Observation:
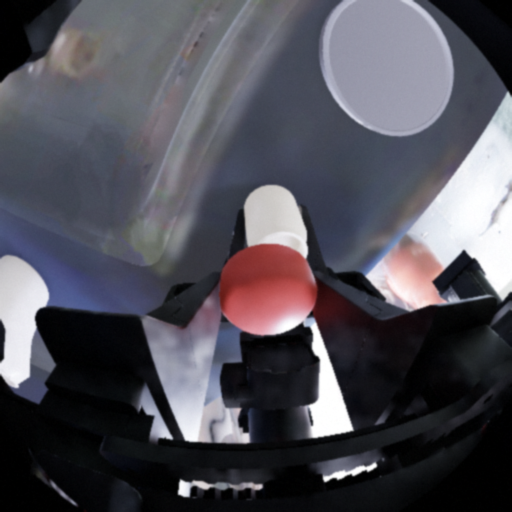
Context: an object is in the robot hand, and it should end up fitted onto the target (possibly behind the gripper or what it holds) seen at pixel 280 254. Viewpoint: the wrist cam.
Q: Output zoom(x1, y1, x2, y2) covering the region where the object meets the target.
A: zoom(100, 110, 330, 340)
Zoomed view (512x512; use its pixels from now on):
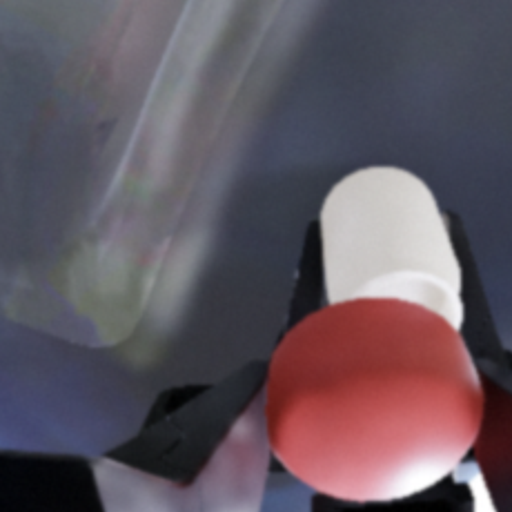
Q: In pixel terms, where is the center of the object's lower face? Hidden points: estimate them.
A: [370, 384]
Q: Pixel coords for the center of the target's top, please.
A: [402, 322]
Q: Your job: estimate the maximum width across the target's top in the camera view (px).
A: 124
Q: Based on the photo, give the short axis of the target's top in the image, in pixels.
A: 93
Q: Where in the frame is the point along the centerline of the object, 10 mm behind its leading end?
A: [374, 418]
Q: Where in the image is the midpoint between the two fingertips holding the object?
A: [359, 385]
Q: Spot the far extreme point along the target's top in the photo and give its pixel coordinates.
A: [408, 365]
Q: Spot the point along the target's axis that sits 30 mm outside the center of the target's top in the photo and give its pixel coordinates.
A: [419, 404]
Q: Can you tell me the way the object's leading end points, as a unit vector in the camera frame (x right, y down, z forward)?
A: [-0.06, -0.57, 0.82]
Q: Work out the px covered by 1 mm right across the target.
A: 3.6
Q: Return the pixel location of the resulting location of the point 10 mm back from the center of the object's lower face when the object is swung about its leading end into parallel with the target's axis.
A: [375, 421]
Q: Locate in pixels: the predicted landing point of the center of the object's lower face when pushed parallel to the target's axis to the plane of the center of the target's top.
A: [356, 279]
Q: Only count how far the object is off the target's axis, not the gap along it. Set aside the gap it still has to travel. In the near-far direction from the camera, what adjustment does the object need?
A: Move it farther from the camera.
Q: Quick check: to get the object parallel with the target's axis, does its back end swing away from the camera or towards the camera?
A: away
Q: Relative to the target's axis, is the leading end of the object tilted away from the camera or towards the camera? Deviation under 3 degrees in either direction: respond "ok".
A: away
